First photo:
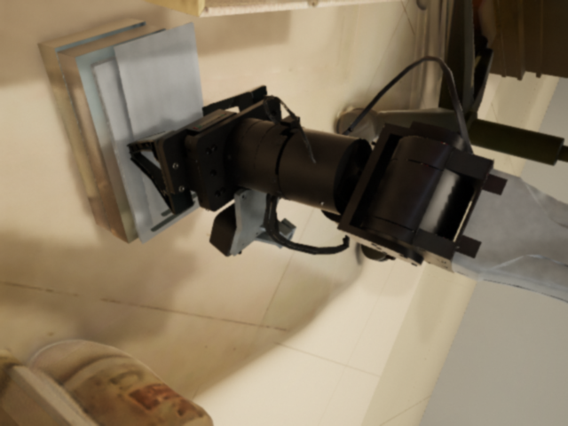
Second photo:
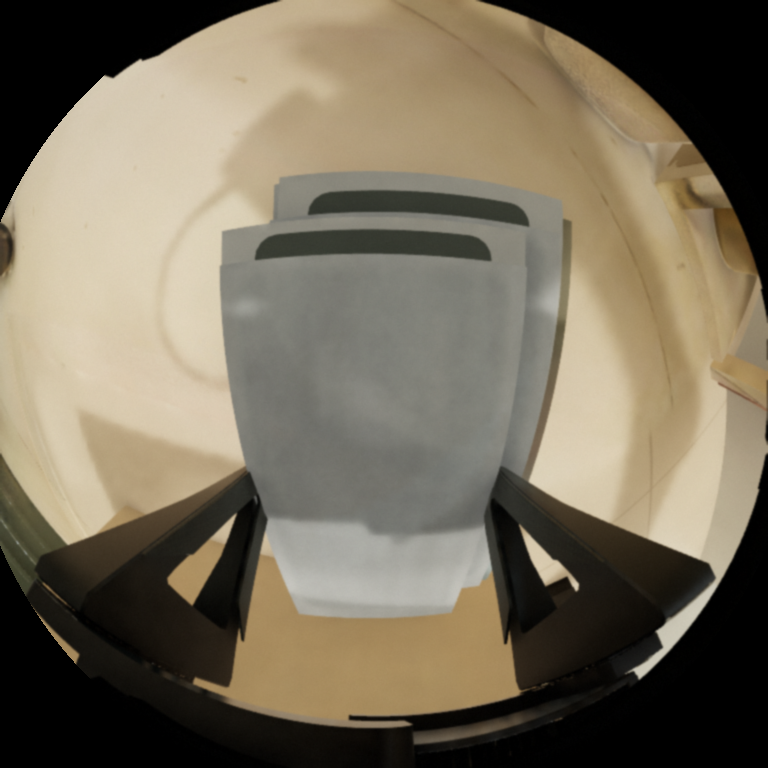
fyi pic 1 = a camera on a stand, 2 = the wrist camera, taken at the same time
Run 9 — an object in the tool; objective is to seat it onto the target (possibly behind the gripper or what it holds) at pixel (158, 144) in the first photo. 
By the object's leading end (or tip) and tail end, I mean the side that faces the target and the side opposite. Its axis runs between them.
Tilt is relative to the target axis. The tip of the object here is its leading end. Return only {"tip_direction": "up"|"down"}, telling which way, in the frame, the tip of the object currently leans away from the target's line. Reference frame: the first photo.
{"tip_direction": "up"}
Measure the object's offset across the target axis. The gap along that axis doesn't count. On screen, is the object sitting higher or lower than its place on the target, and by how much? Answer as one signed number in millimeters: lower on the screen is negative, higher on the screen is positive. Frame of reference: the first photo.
+17.1 mm
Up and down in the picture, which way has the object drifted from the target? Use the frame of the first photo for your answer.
Up
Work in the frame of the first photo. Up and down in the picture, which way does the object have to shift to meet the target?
Down
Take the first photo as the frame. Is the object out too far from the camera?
Yes
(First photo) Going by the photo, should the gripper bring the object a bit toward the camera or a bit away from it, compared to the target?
A bit toward the camera, 4.7 mm.
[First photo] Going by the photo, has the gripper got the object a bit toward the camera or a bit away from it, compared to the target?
A bit away from the camera, 4.7 mm.
